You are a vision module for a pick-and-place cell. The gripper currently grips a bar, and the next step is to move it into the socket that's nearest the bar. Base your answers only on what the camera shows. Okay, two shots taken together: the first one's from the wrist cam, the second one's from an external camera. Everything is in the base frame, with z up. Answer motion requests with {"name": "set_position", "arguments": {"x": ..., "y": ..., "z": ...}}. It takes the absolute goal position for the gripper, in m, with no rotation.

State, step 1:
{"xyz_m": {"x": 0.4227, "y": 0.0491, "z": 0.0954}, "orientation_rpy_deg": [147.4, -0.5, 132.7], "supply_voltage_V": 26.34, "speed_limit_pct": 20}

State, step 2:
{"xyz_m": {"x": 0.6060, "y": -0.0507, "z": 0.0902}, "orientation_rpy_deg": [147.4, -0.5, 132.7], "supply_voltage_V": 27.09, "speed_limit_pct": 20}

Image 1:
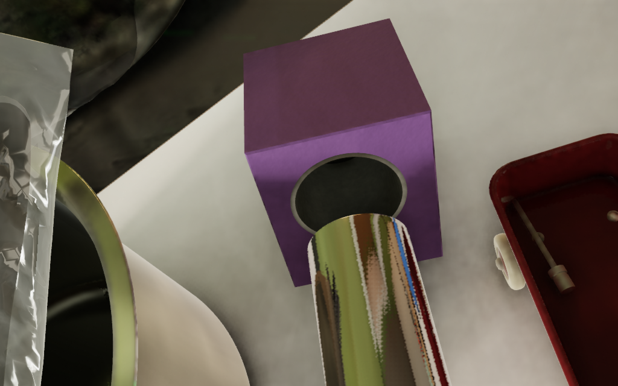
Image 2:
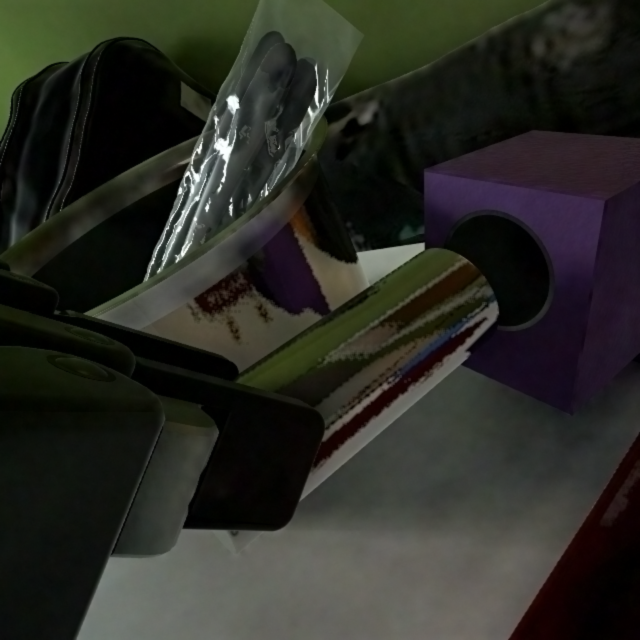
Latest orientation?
[147.4, -0.5, 132.7]

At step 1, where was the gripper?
{"x": 0.4227, "y": 0.0491, "z": 0.0954}

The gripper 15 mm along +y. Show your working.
Now at {"x": 0.6060, "y": -0.0507, "z": 0.0902}
Move by {"x": 0.0000, "y": 0.0150, "z": 0.0000}
x: 0.6060 + 0.0000 = 0.6060
y: -0.0507 + 0.0150 = -0.0357
z: 0.0902 + 0.0000 = 0.0902
Answer: {"name": "set_position", "arguments": {"x": 0.6060, "y": -0.0357, "z": 0.0902}}
